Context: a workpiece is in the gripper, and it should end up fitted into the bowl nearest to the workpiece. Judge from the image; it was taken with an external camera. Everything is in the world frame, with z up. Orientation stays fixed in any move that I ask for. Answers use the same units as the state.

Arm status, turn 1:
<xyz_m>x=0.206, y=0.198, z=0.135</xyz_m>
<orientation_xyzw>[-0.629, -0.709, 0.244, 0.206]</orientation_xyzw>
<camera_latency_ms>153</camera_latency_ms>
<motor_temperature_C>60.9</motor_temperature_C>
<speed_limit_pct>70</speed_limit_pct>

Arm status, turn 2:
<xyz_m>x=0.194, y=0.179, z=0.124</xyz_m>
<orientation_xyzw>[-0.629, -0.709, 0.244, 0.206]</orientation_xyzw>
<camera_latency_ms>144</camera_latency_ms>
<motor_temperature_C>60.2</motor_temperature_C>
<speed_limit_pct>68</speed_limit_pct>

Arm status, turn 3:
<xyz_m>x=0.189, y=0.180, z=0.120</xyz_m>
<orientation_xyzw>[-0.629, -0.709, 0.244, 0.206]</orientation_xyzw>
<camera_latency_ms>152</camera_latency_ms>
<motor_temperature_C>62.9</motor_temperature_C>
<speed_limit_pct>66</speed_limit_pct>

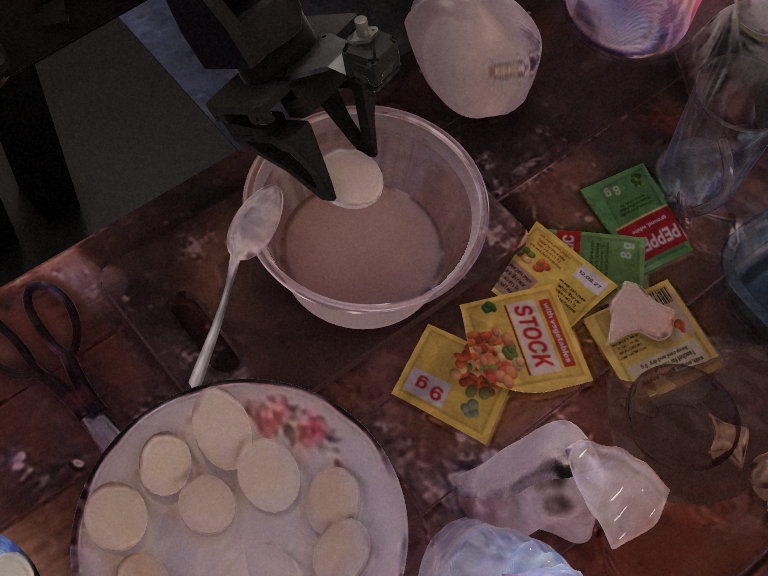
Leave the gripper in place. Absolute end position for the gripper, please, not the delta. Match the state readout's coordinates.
x=0.189, y=0.180, z=0.120

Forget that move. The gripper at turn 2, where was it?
x=0.194, y=0.179, z=0.124

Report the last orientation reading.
[-0.629, -0.709, 0.244, 0.206]

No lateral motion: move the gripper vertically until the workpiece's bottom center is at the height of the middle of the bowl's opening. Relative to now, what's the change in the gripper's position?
x=0.000, y=0.000, z=-0.014
